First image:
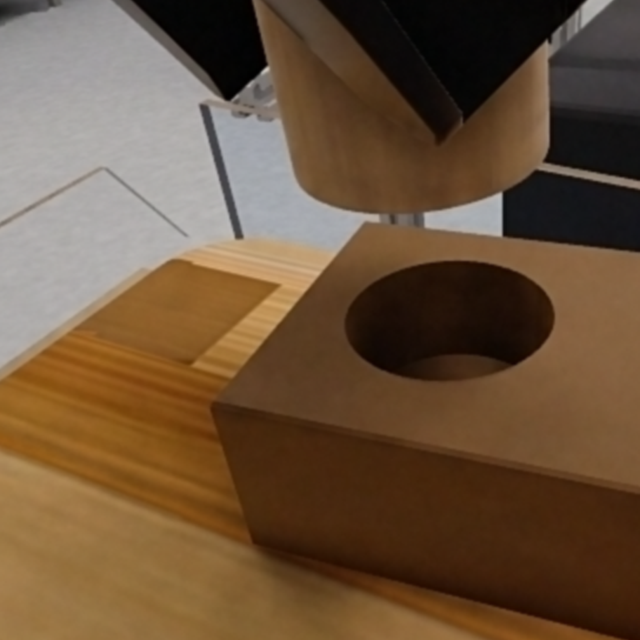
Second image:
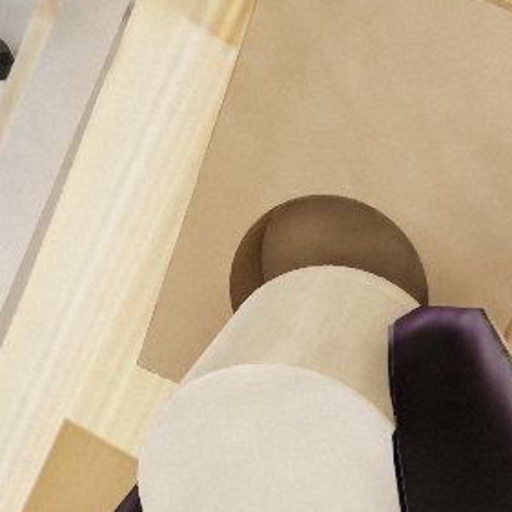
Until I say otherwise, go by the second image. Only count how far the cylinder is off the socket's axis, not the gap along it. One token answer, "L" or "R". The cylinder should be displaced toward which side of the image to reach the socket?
L
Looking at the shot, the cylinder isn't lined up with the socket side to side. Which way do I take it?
Left
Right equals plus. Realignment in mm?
-6.4 mm
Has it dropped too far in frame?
Yes
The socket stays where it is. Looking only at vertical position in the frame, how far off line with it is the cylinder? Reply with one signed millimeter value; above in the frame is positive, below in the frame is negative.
-2.2 mm
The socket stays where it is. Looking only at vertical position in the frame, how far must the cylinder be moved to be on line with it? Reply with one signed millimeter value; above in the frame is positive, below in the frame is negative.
+2.2 mm
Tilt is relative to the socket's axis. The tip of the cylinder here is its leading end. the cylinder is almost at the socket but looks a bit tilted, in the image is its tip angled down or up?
its tip is angled up.
